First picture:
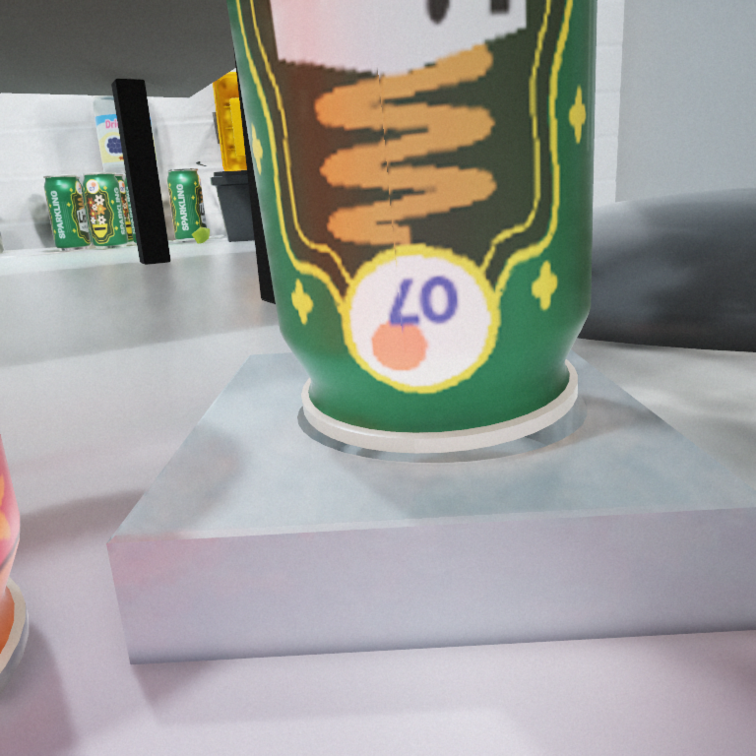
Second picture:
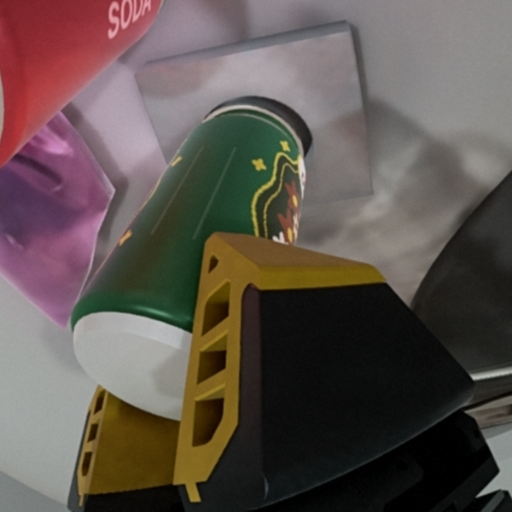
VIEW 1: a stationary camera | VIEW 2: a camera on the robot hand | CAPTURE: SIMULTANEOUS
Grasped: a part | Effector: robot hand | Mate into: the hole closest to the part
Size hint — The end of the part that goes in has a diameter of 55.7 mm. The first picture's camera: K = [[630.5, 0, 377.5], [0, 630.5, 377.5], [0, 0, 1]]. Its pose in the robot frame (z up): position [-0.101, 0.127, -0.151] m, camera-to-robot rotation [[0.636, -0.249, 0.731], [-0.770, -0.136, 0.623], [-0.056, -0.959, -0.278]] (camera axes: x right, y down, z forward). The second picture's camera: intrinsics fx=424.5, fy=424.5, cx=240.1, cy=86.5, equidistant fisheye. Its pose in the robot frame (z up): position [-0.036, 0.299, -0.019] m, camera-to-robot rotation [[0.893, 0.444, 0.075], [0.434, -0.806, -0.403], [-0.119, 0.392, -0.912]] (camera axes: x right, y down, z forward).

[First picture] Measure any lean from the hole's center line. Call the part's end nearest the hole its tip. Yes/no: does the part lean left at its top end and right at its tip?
yes
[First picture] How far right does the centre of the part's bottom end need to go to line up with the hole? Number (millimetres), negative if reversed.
0.3
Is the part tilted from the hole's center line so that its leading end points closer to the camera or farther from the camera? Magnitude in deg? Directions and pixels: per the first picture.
Farther, 5°
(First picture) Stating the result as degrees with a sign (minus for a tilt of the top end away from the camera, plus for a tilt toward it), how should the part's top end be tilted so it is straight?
-5°
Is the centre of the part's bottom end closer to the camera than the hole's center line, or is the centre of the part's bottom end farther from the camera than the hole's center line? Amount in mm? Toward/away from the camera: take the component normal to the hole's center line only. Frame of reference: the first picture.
Closer, 2.6 mm
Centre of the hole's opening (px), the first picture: (438, 404)
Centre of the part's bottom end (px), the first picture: (437, 390)
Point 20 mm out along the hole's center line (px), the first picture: (435, 306)
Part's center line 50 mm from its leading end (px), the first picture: (417, 116)
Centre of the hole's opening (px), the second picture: (254, 149)
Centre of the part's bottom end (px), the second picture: (248, 153)
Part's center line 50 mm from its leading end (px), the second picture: (222, 220)
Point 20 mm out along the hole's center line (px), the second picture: (250, 173)
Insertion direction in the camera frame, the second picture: [0.12, -0.39, 0.91]
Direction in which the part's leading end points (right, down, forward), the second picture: [0.21, -0.37, 0.91]
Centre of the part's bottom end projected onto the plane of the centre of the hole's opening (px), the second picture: (249, 149)
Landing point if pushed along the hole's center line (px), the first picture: (437, 409)
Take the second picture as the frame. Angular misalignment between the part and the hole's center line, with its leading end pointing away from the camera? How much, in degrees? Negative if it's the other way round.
1
